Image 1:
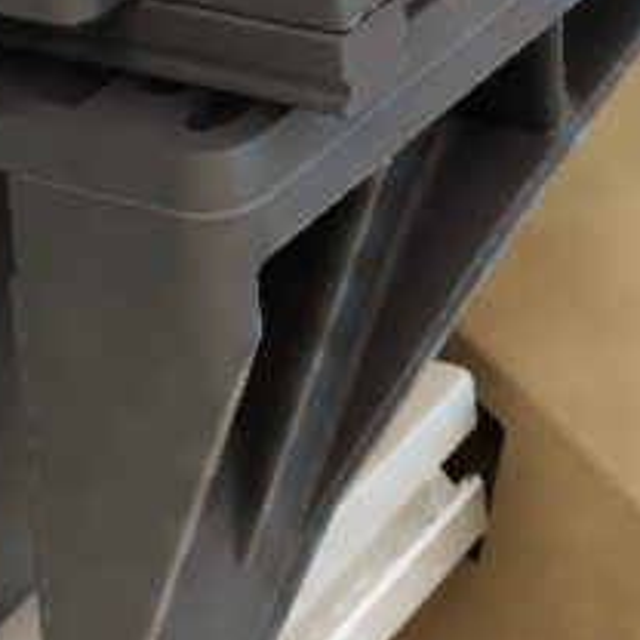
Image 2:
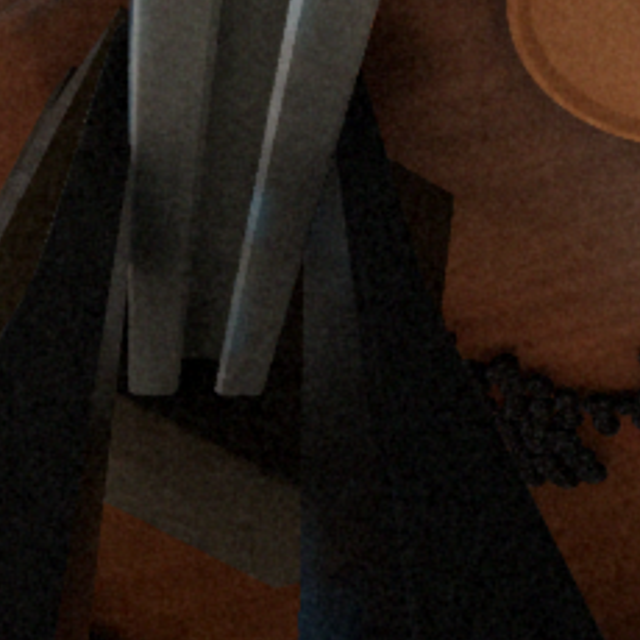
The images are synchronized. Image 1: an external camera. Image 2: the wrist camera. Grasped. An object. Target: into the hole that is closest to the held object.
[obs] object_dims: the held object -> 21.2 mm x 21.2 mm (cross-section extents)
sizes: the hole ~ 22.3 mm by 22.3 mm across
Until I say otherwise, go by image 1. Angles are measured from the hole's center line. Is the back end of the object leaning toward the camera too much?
Yes

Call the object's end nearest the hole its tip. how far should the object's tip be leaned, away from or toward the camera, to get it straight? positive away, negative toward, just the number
-15°

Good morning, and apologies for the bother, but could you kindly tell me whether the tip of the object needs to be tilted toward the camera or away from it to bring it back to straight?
Toward

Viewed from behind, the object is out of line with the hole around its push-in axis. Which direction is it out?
Counterclockwise

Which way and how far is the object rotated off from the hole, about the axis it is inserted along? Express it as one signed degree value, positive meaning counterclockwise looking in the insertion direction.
+17°

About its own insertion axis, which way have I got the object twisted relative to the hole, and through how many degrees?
Counterclockwise, through 17 degrees.

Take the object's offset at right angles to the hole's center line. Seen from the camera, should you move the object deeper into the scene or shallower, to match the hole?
Deeper

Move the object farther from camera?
Yes

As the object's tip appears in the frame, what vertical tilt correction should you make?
Tip tilted down

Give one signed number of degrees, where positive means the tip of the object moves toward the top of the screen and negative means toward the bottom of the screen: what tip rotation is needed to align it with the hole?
-15

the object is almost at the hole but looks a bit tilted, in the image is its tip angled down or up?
its tip is angled up.

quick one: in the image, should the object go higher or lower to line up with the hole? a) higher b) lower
b

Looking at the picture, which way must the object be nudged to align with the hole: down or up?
Down

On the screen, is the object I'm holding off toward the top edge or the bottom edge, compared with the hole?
top
